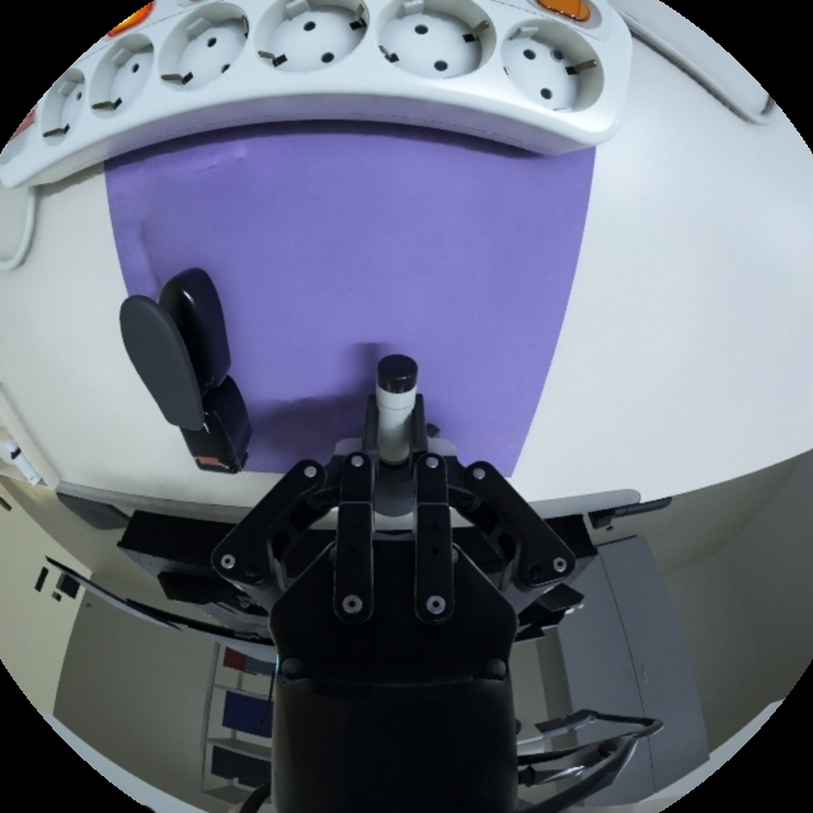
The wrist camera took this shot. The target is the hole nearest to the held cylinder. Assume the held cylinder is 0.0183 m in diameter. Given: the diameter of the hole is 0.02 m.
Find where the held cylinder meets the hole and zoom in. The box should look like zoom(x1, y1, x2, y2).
zoom(310, 340, 480, 510)
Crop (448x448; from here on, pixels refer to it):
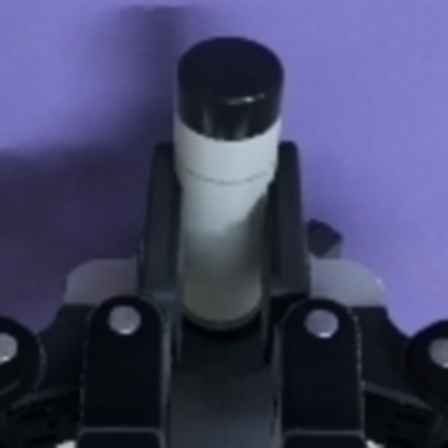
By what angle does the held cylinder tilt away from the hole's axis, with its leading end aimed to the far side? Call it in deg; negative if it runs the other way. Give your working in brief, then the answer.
If it were straight, the held cylinder would be seen about 43° from end-on
It's seen about 38° from end-on
Its tail end leans 43 - 38 = 5° to the near side, so its leading end points to the far side
Final answer: 5
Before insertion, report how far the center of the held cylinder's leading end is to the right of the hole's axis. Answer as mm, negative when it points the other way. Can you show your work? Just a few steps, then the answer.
Leading end at (219, 296), hole at (222, 307)
Gap along the axis ≈ 5.8 mm
Pushed straight in, it lands at (219, 314)
Its miss has a component of 3.5 px left
Scale that way ≈ 4.61 px/mm
Offset = 3.5 / 4.61 = 0.8 mm
Final answer: -0.8
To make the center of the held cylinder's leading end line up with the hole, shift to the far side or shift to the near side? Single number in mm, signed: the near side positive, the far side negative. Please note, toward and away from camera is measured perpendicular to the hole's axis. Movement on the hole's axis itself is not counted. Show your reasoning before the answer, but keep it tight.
Leading end at (219, 296), hole at (222, 307)
Gap along the axis ≈ 5.8 mm
Pushed straight in, it lands at (219, 314)
Its miss has a component of 7.7 px to the near side
Scale that way ≈ 3.42 px/mm
Offset = 7.7 / 3.42 = 2.3 mm
Final answer: -2.3
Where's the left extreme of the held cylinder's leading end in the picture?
(176, 294)
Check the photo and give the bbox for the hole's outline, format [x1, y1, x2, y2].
[176, 274, 268, 342]
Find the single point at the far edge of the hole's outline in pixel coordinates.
(223, 274)
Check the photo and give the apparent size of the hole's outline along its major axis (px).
92 px
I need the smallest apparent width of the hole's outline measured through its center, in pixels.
68 px
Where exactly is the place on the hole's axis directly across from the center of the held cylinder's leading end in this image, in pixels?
(223, 288)
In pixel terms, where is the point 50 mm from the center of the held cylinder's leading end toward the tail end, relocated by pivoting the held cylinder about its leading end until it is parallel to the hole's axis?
(225, 96)
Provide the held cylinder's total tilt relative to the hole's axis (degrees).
5 degrees
